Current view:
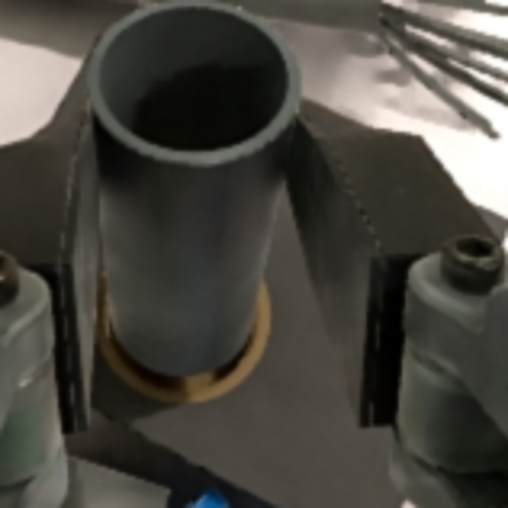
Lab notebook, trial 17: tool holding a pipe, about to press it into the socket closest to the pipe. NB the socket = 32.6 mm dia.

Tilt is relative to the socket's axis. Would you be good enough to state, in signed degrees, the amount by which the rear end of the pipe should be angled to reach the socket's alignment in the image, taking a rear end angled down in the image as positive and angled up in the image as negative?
+17.0°

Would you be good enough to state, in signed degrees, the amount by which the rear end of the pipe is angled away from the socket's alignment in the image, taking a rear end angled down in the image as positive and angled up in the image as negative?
-17.0°

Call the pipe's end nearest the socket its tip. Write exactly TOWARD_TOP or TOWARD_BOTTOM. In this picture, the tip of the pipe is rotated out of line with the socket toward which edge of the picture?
TOWARD_BOTTOM
